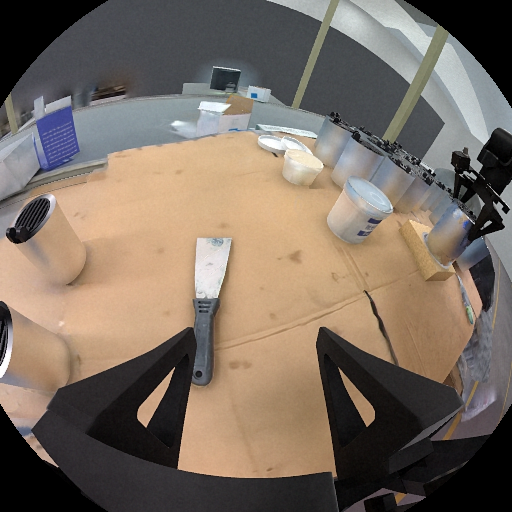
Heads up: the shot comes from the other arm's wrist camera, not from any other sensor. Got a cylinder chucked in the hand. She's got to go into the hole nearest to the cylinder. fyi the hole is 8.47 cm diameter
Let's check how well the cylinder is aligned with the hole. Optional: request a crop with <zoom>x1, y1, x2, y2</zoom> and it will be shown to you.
<zoom>390, 180, 500, 290</zoom>
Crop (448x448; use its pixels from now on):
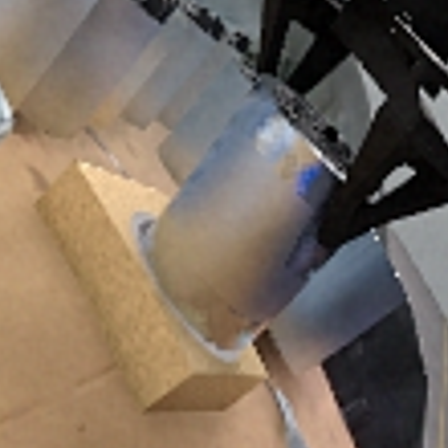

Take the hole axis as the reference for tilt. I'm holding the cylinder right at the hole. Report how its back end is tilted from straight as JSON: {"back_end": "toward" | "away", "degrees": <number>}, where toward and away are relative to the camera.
{"back_end": "toward", "degrees": 7}

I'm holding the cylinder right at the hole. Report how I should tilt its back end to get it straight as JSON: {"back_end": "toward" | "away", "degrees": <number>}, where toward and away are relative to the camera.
{"back_end": "away", "degrees": 7}

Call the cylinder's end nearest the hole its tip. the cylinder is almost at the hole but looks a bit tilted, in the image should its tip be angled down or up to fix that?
its tip should be angled up.

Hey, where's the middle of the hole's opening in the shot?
(188,283)

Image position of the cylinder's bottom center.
(199,286)

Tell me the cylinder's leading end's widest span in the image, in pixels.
153 px

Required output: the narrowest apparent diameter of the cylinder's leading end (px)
61 px

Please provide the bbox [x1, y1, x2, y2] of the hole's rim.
[139, 221, 233, 350]

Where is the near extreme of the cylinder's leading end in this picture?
(175,309)

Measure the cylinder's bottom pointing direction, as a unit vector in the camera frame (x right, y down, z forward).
[-0.09, 0.62, 0.78]

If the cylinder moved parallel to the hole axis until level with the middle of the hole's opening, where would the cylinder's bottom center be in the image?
(189,294)
